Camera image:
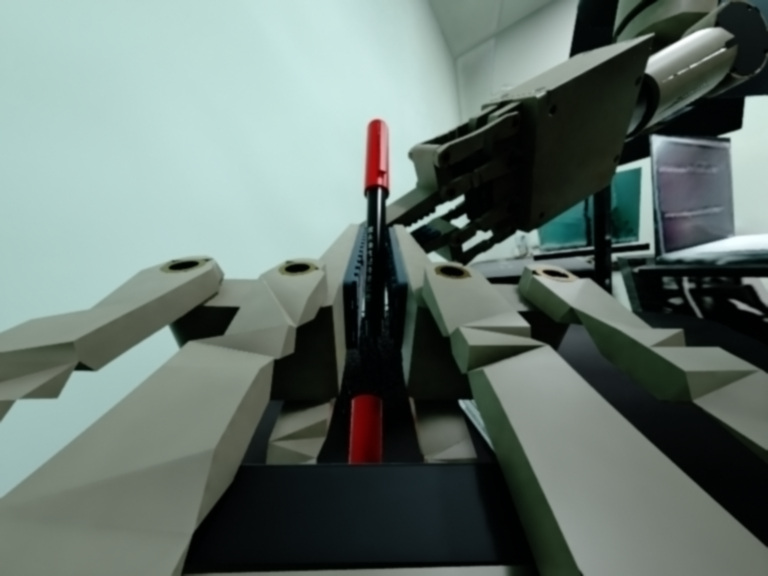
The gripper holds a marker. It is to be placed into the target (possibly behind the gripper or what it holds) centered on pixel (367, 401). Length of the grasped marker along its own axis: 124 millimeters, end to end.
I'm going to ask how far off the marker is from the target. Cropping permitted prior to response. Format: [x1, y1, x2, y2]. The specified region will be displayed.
[300, 260, 460, 420]
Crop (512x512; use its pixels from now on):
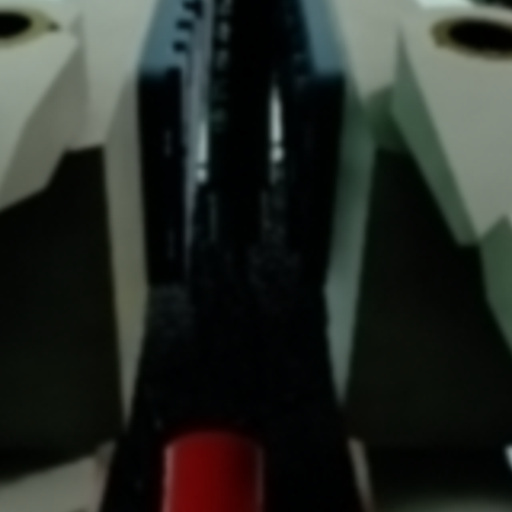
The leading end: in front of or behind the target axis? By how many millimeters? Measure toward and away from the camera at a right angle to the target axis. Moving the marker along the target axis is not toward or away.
0 mm
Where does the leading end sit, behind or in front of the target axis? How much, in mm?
0 mm
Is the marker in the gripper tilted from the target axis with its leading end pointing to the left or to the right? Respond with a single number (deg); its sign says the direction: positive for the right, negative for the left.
0.1
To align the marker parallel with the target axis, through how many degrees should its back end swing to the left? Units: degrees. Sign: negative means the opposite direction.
-0.1
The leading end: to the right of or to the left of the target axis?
Right
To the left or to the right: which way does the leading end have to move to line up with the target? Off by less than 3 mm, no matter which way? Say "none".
none
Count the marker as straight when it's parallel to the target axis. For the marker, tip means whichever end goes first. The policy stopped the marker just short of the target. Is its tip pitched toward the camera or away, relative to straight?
Its tip is pitched away from the camera.
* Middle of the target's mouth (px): [214, 452]
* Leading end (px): [237, 281]
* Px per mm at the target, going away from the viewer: 4.3
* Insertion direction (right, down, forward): [0.02, 0.66, -0.75]
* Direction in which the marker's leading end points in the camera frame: [0.00, 0.93, -0.36]
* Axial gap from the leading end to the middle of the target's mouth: 20 mm
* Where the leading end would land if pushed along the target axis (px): [235, 450]
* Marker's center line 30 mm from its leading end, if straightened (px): [239, 113]
